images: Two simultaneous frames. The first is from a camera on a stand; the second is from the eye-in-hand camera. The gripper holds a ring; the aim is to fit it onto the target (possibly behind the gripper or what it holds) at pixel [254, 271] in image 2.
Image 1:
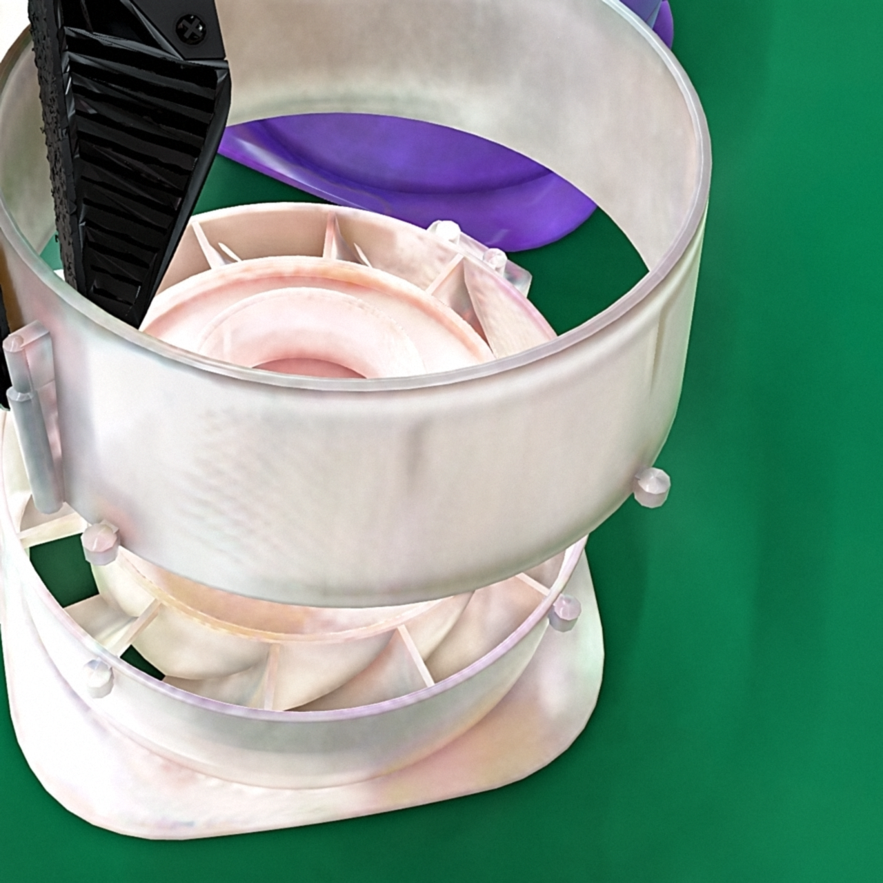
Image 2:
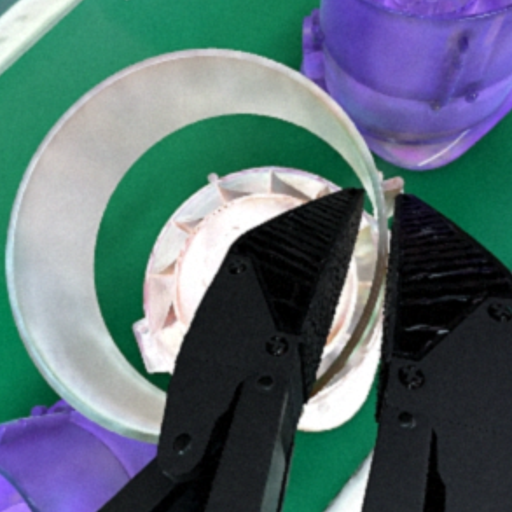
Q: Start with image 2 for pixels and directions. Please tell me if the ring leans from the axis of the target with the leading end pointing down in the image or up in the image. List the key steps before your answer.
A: Leading end at (228, 253)
30 mm back along its center line: (203, 241)
If it were straight, that would be at (205, 229)
The difference has a component of 11.5 px down in the image
At about 2.8 px/mm, that's 11.5 / 2.8 = 4.1 mm
Its upper end leans asin(4.1 / 30) = 8° that way, so its leading end points up in the image
Answer: up
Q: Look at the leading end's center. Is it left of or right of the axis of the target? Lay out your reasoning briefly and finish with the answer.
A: Leading end at (228, 253), target at (254, 271)
Gap along the axis ≈ 21.8 mm
Pushed straight on, it lands at (241, 265)
Its miss has a component of 12.9 px left
Scale that way ≈ 2.12 px/mm
Offset = 12.9 / 2.12 = 6.1 mm
Answer: left
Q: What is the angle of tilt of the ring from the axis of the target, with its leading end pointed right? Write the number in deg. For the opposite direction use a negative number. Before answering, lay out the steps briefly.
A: Leading end at (228, 253)
30 mm back along its center line: (203, 241)
If it were straight, that would be at (205, 229)
The difference has a component of 1.9 px left
At about 2.83 px/mm, that's 1.9 / 2.83 = 0.7 mm
Its upper end leans asin(0.7 / 30) = 1° that way, so its leading end points right
Answer: 1
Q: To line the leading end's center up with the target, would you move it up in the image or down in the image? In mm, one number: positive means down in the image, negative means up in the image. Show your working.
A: Leading end at (228, 253), target at (254, 271)
Gap along the axis ≈ 21.8 mm
Pushed straight on, it lands at (241, 265)
Its miss has a component of 6.1 px up in the image
Scale that way ≈ 2.11 px/mm
Offset = 6.1 / 2.11 = 2.9 mm
Answer: 2.9
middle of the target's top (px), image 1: (306, 386)
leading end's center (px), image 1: (347, 323)
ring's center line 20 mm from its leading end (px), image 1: (349, 245)
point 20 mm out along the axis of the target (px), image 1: (311, 328)
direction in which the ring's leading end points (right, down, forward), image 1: [-0.07, 0.62, 0.78]
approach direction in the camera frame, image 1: [-0.12, 0.51, 0.85]
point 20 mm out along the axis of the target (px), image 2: (244, 260)
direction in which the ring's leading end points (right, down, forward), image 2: [0.18, 0.16, 0.97]
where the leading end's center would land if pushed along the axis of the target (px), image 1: (340, 386)
